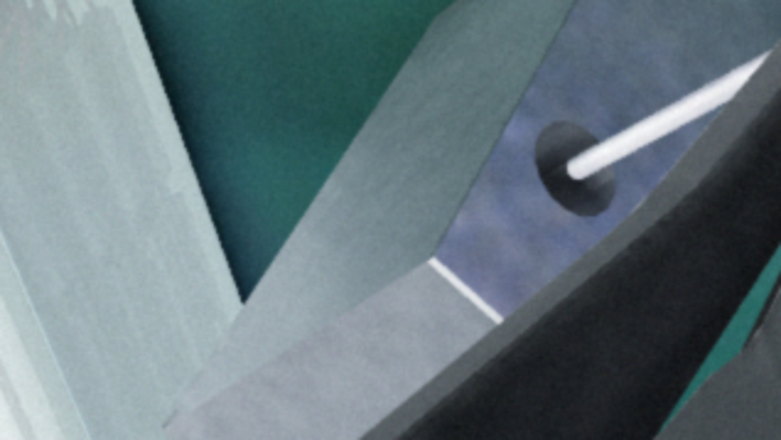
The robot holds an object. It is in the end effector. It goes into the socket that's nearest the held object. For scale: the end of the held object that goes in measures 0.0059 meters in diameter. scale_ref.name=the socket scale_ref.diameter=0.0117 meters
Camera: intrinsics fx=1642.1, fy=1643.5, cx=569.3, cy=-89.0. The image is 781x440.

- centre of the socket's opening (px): [575, 168]
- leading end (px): [574, 170]
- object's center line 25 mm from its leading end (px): [727, 86]
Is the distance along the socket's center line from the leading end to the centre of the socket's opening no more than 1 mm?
no
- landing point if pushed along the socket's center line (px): [525, 200]
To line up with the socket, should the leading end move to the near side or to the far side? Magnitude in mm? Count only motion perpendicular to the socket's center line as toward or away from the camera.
far side, 9.5 mm
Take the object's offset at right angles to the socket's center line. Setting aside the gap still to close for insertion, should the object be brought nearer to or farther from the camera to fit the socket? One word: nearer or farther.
farther
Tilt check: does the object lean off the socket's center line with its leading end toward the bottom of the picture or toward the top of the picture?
up
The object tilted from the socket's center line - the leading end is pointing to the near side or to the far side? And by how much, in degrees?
far side, 5 deg
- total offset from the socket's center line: 9.5 mm
